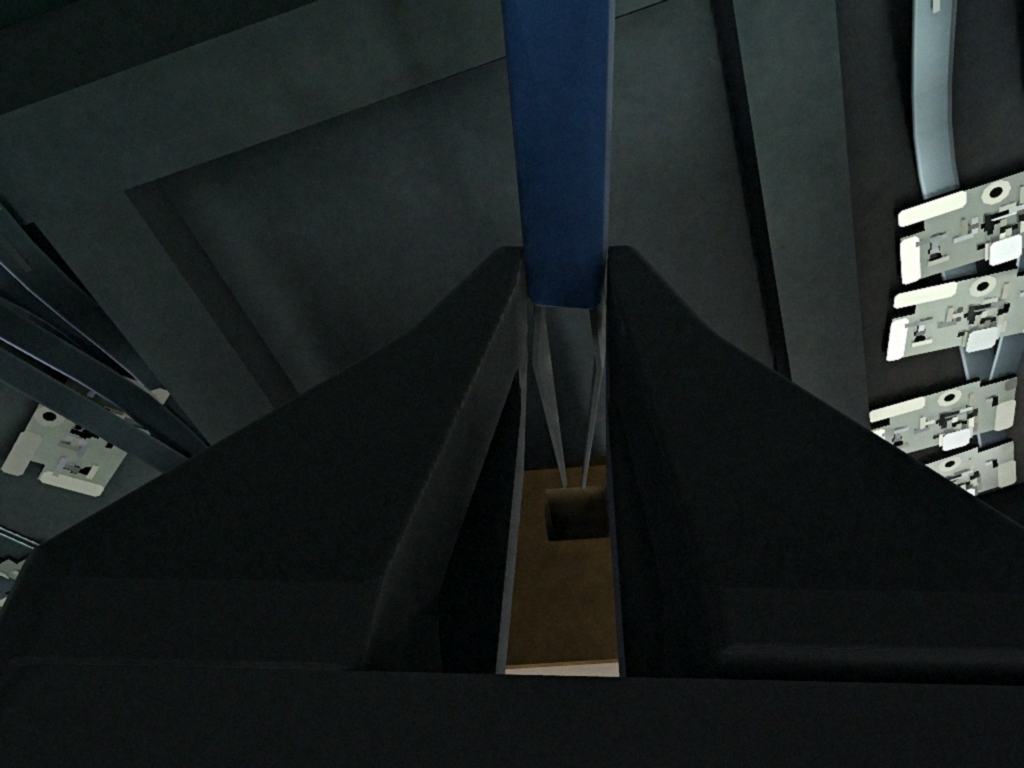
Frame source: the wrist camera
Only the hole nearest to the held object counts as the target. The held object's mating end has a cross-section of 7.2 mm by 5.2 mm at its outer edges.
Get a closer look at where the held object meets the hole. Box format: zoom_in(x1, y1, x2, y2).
zoom_in(440, 410, 650, 620)
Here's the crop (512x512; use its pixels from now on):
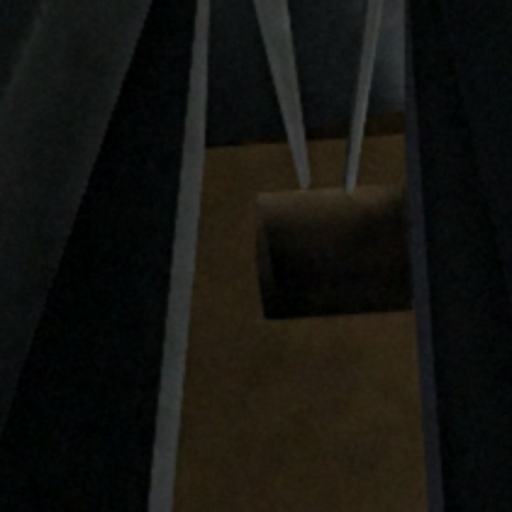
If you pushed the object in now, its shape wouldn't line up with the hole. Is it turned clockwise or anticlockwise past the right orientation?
It's turned clockwise past it.
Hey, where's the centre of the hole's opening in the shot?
[334, 251]
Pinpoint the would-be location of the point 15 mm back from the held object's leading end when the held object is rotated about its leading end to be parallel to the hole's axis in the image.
[319, 114]
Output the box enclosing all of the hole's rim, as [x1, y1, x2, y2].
[251, 182, 419, 320]
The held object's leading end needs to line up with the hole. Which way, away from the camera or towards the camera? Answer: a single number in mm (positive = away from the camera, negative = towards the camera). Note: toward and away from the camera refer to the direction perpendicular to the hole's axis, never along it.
0
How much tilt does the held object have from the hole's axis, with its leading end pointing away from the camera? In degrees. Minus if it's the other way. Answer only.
-4
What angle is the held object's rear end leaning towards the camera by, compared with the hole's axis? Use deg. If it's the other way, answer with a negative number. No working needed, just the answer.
-4
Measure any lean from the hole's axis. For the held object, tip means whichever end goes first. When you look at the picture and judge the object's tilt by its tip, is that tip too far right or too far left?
The tip is too far left.
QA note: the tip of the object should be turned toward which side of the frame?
Right
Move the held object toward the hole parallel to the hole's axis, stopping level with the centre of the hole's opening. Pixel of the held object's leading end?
[334, 251]
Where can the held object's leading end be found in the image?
[326, 184]
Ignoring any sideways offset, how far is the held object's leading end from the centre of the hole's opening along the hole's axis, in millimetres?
17 mm
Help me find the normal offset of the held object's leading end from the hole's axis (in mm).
0 mm
